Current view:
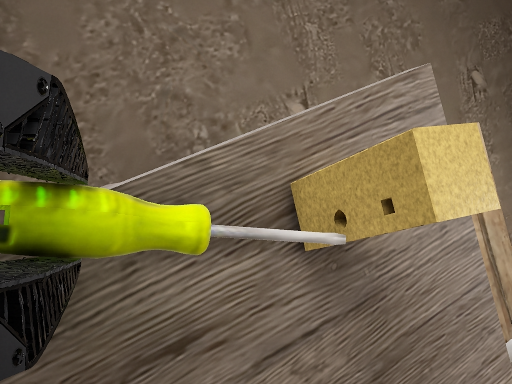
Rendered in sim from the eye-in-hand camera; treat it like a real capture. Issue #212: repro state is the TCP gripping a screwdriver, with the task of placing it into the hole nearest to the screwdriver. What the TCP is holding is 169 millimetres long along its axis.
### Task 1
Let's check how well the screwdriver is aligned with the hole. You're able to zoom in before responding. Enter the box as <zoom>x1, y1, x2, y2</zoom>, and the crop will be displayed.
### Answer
<zoom>260, 180, 370, 290</zoom>
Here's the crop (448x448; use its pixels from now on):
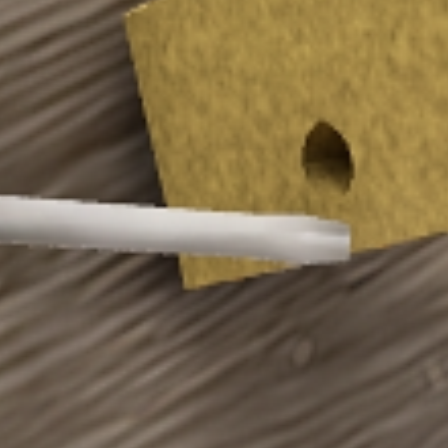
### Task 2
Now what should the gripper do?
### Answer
Swing the screwdriver's back end 12° toward the bottom of the picture, pivoting on its leading end. Shift the screwdriver 9.8 mm toward the top of the picture. Then push it straight in.
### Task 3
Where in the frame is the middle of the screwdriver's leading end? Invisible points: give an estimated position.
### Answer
(347, 242)
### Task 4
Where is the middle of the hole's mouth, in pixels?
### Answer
(327, 162)
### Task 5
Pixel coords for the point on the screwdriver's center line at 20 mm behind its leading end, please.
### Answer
(209, 233)
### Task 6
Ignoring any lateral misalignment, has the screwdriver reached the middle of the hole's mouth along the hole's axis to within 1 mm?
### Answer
yes
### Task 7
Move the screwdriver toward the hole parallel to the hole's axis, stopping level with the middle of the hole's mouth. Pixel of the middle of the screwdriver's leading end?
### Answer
(350, 241)
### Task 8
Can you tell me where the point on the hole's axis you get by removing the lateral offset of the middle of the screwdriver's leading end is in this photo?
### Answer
(323, 163)
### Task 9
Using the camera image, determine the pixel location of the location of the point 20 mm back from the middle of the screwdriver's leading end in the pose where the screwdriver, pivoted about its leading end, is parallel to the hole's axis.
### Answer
(211, 271)
